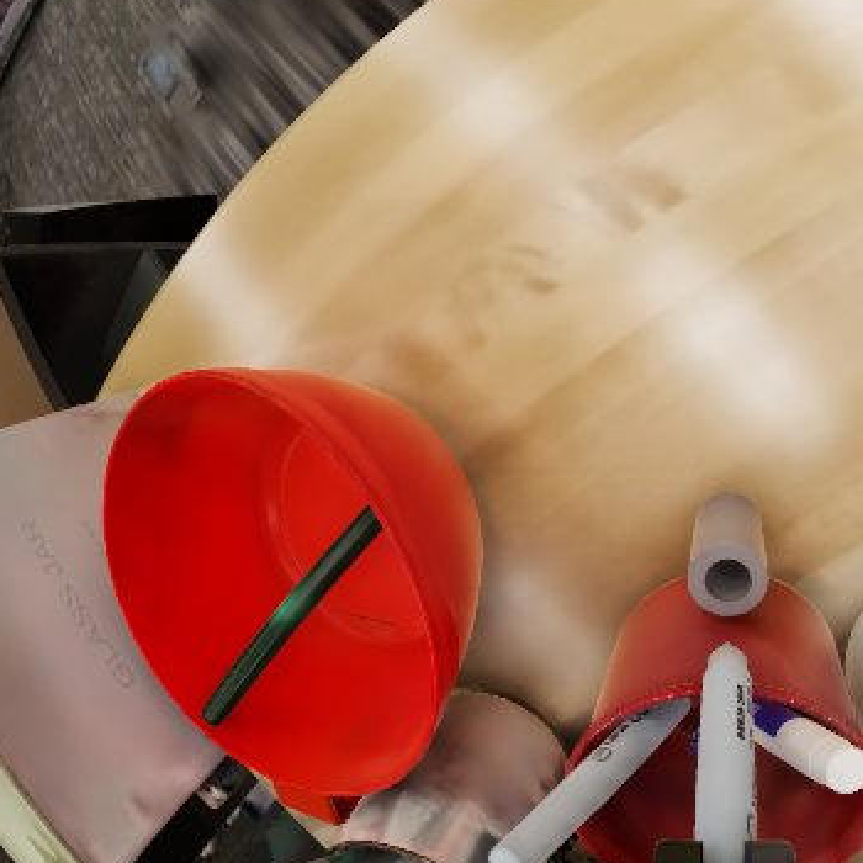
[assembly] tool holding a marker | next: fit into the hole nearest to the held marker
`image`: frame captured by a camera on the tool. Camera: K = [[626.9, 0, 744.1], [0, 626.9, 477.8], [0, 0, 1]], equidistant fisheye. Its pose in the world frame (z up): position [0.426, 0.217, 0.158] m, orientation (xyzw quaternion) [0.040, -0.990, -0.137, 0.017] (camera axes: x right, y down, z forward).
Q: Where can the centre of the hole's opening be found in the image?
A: (728, 580)

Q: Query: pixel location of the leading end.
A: (727, 643)

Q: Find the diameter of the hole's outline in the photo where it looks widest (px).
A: 48 px

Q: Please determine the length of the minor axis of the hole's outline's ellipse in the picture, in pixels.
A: 43 px

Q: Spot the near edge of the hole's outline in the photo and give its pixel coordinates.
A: (728, 559)

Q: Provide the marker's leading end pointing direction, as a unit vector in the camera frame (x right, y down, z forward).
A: [-0.02, -0.31, 0.95]

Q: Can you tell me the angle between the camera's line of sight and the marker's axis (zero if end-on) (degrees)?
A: 33°

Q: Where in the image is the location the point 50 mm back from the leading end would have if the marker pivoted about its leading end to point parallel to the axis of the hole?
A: (727, 789)

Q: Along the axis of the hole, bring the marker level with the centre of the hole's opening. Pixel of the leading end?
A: (728, 594)

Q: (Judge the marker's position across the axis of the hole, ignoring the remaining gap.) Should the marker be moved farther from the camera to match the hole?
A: No

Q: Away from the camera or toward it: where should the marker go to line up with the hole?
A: Toward it

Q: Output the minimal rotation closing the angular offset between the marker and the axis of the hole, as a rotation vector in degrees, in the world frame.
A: [2, 0, 0]

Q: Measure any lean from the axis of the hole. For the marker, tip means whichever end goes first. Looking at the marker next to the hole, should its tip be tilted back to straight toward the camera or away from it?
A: Its tip should be tilted back away from the camera.

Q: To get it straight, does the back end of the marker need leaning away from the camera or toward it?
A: Toward the camera

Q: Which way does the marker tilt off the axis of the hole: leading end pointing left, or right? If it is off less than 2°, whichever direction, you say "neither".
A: neither

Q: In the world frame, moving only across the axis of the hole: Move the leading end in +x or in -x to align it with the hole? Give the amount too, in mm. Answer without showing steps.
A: +x, 0.3 mm
